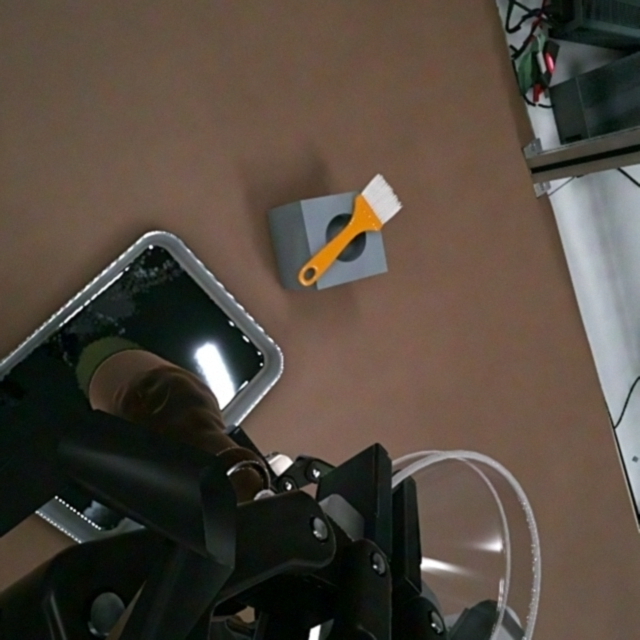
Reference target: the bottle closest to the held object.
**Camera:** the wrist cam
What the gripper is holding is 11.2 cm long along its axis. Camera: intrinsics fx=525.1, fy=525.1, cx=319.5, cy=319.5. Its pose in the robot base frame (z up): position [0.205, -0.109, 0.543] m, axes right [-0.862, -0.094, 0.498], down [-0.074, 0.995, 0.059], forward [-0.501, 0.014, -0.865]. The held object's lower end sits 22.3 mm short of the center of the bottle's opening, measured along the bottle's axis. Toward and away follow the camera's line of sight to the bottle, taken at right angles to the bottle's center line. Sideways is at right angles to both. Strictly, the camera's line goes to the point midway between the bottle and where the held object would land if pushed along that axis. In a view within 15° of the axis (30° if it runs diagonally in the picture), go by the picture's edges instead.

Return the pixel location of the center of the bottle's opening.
(244, 487)
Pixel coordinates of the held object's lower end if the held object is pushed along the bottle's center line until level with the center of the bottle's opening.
(246, 486)
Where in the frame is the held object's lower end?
(263, 502)
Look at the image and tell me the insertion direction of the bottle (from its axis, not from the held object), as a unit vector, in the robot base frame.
[0.00, 0.00, -1.00]
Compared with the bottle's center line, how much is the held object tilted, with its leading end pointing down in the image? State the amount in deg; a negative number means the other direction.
+5
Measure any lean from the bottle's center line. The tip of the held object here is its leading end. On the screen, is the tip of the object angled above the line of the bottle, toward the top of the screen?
No
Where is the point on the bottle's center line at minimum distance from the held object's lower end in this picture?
(262, 503)
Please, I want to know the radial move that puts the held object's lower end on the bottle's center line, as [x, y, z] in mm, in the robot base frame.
[0.6, 0.4, 0.0]
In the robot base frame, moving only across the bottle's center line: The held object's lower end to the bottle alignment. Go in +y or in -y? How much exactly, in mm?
0 mm
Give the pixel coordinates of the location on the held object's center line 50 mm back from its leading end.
(324, 542)
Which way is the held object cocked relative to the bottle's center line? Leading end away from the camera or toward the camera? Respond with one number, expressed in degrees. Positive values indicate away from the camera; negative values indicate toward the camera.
-2
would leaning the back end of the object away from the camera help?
no
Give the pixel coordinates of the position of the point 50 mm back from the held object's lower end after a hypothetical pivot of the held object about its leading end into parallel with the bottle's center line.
(316, 548)
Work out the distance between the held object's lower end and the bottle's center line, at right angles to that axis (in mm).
1 mm
